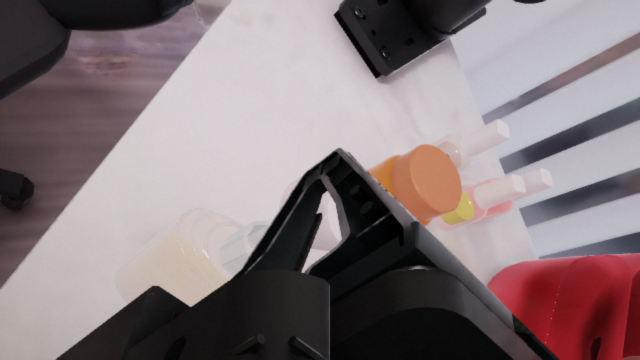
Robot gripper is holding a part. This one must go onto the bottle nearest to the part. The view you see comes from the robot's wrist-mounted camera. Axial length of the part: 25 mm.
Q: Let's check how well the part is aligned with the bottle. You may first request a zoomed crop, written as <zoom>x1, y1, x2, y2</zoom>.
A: <zoom>150, 110, 350, 310</zoom>
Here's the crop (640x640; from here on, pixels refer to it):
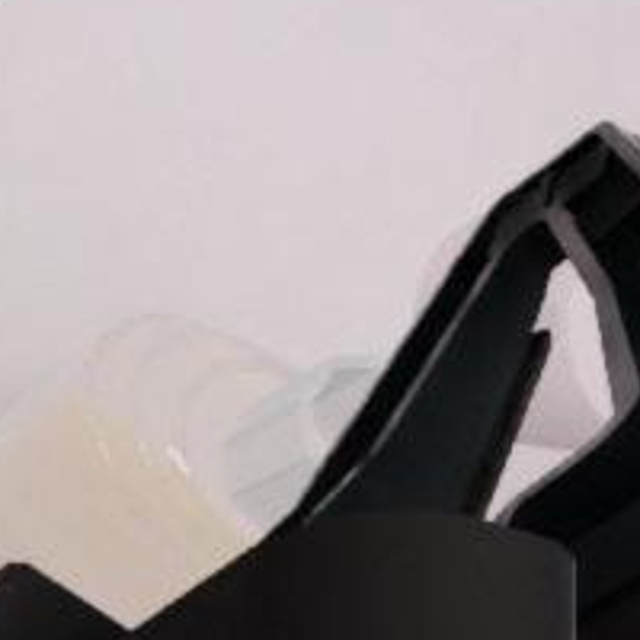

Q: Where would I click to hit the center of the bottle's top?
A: (366, 424)

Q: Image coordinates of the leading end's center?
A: (514, 325)

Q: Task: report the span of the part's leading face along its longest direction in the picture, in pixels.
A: 233

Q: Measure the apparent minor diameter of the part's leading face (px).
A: 197

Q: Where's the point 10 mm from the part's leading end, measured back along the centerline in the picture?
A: (576, 325)

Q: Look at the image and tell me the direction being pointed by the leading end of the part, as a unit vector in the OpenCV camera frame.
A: [-0.54, 0.05, 0.84]

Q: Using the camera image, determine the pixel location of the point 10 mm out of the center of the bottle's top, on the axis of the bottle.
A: (413, 400)

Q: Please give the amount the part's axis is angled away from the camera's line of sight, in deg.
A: 32

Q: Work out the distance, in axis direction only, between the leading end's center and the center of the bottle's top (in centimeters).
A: 3.6

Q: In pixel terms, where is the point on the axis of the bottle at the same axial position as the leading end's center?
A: (559, 325)

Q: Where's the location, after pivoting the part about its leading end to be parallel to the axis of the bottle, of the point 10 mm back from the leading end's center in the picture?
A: (579, 290)

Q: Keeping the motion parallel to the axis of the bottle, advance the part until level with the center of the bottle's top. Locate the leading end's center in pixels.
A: (324, 425)

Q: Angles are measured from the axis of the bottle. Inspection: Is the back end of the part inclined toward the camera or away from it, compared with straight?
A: The back end is inclined 10° toward the camera.

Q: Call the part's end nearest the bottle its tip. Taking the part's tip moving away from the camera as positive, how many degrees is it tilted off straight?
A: 10°

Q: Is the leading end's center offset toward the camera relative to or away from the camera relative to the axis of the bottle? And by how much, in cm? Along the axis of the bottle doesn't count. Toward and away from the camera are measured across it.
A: 0.5 cm toward

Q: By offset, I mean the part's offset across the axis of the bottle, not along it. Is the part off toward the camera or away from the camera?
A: toward the camera

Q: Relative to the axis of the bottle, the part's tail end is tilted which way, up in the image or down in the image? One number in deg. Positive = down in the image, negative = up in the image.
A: 14
